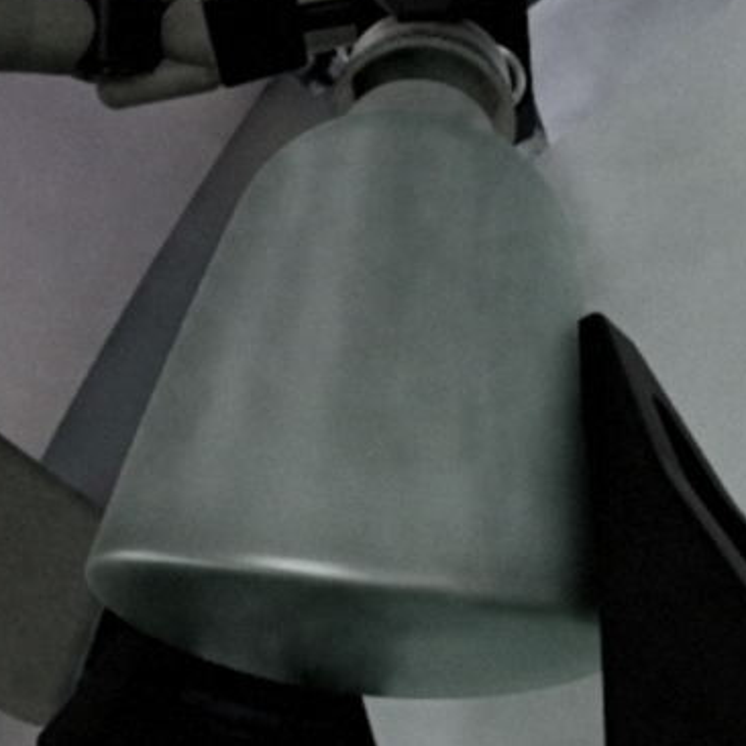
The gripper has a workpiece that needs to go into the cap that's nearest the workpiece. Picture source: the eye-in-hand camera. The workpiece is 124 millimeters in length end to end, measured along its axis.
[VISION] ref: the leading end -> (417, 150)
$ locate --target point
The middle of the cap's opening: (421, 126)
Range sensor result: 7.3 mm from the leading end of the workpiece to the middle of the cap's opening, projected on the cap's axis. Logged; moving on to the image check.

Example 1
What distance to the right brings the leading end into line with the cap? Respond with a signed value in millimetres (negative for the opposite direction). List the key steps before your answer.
Leading end at (417, 150), cap at (421, 126)
Gap along the axis ≈ 7.3 mm
Pushed straight in, it lands at (419, 137)
Its miss has a component of 1.0 px to the left
Scale that way ≈ 3.67 px/mm
Offset = 1.0 / 3.67 = 0.3 mm
Answer: 0.3
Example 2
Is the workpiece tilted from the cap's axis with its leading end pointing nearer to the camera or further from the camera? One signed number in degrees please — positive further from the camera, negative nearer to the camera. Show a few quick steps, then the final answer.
Leading end at (417, 150)
50 mm back along its center line: (400, 284)
If it were straight, that would be at (401, 273)
The difference has a component of 11.9 px further from the camera
At about 3.76 px/mm, that's 11.9 / 3.76 = 3.2 mm
Its rear end leans asin(3.2 / 50) = 4° that way, so its leading end points nearer to the camera
Answer: -4
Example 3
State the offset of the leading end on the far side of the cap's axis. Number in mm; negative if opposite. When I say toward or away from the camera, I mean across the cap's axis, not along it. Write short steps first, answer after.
Leading end at (417, 150), cap at (421, 126)
Gap along the axis ≈ 7.3 mm
Pushed straight in, it lands at (419, 137)
Its miss has a component of 11.0 px further from the camera
Scale that way ≈ 3.25 px/mm
Offset = 11.0 / 3.25 = 3.4 mm
Answer: 3.4
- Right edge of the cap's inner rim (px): (507, 138)
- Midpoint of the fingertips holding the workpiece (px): (417, 410)
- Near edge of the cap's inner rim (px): (432, 45)
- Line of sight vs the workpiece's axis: 33 degrees
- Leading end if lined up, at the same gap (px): (419, 139)
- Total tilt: 4 degrees
